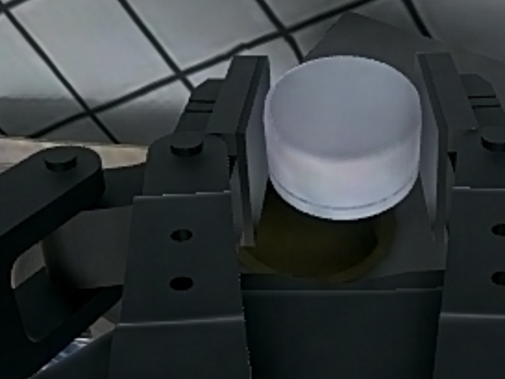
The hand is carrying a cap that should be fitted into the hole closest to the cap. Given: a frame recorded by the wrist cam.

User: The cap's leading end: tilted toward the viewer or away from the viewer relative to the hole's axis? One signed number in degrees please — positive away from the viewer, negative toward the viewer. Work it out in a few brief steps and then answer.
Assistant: Leading end at [343, 162]
10 mm back along its center line: [342, 127]
If it were straight, that would be at [348, 127]
The difference has a component of 0.5 px toward the viewer
At about 3.49 px/mm, that's 0.5 / 3.49 = 0.1 mm
Its back end leans asin(0.1 / 10) = 1° that way, so its leading end points away from the viewer
So: 1
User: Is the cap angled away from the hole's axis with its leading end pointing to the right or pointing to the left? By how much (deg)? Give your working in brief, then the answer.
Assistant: Leading end at [343, 162]
10 mm back along its center line: [342, 127]
If it were straight, that would be at [348, 127]
The difference has a component of 5.5 px to the left
At about 5.15 px/mm, that's 5.5 / 5.15 = 1.1 mm
Its back end leans asin(1.1 / 10) = 6° that way, so its leading end points to the right
So: right, 6 degrees
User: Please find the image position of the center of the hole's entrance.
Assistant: [307, 215]
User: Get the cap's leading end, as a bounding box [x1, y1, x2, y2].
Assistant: [268, 111, 419, 220]
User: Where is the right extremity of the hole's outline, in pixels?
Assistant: [384, 223]
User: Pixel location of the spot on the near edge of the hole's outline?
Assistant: [299, 275]
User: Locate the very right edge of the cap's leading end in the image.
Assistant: [419, 164]
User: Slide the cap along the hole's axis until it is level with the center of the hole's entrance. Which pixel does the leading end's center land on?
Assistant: [336, 211]
